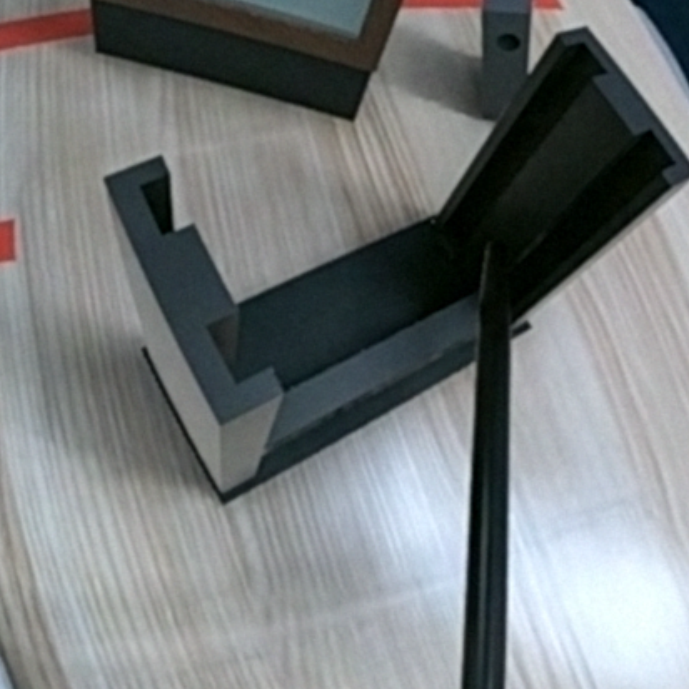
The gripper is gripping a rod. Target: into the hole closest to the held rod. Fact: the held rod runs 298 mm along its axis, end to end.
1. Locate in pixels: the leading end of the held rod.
[496, 243]
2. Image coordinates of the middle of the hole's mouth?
[508, 42]
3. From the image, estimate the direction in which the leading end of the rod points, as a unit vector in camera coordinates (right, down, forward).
[0.04, -0.76, 0.65]
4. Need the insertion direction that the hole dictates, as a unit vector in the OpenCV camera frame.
[0.10, -0.88, 0.45]
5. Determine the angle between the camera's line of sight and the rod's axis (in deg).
46
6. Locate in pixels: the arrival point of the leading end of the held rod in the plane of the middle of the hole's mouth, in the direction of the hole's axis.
[516, 52]
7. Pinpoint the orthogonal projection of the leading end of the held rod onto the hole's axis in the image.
[486, 234]
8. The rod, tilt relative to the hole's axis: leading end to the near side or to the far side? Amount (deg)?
14° to the far side
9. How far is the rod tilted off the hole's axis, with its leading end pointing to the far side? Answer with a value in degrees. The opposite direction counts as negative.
+14
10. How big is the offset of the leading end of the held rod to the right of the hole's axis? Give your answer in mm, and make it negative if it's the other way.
+4.0
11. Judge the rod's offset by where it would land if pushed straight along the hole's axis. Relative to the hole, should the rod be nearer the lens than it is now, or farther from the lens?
Nearer
